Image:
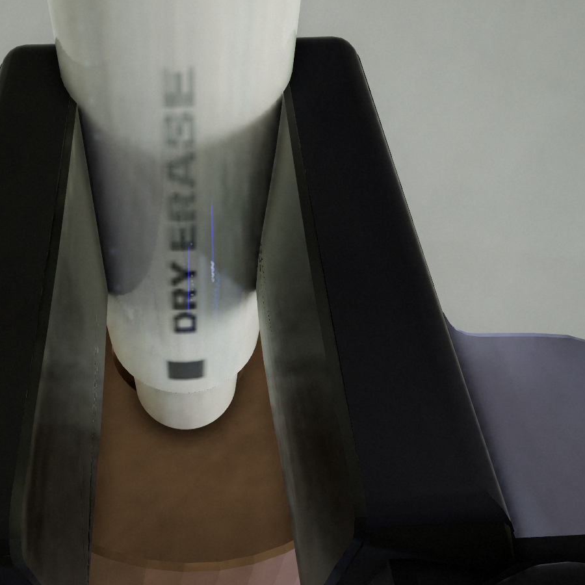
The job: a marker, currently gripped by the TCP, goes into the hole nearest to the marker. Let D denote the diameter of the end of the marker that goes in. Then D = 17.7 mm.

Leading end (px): (186, 384)
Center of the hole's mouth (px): (178, 350)
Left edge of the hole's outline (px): (113, 337)
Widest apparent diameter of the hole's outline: 134 px
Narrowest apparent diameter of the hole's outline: 101 px
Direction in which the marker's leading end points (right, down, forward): [0.01, 0.74, 0.68]
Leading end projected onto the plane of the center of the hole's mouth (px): (182, 404)
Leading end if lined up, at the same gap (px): (182, 330)

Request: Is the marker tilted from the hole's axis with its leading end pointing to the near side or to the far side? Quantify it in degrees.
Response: Far side, 13°

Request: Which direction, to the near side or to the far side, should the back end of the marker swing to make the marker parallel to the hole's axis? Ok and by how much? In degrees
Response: Far side, 13°

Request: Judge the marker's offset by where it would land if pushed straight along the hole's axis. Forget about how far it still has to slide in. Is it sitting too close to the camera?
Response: Yes

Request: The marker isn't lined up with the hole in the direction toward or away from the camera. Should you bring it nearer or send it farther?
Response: Farther
